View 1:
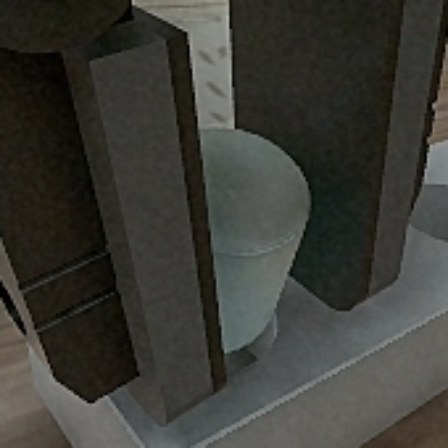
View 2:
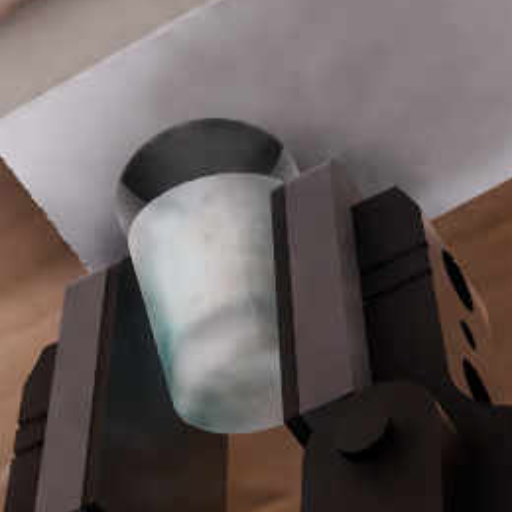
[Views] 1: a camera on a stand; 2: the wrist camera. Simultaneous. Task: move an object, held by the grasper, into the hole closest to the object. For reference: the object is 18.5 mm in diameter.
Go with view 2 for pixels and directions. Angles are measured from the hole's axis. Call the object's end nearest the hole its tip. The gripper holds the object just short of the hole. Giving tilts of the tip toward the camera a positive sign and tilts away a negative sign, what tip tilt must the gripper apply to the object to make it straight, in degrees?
-22°

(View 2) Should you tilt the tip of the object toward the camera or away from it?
away

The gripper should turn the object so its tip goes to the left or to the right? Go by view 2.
So the tip goes to the right.

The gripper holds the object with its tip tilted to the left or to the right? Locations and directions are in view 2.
The tip is tilted to the left.
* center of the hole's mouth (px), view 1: x=200, y=319
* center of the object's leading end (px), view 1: x=203, y=285
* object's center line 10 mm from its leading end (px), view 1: x=216, y=240
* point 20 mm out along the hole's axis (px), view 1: x=207, y=183
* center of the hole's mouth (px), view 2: x=208, y=198
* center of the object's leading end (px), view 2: x=216, y=227
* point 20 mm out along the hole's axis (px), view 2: x=232, y=311
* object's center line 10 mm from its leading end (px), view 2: x=235, y=308
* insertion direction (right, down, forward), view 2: [-0.08, -0.49, 0.87]
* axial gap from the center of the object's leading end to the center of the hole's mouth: 5.5 mm
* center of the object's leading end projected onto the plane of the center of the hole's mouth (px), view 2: x=210, y=198
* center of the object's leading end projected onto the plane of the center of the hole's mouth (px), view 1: x=201, y=318

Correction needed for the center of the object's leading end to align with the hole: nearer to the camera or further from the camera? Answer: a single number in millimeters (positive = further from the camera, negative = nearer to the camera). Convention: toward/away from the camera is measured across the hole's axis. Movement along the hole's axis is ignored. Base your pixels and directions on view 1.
0.0

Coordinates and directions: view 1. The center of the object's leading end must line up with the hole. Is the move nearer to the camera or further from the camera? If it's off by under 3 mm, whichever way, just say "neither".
neither
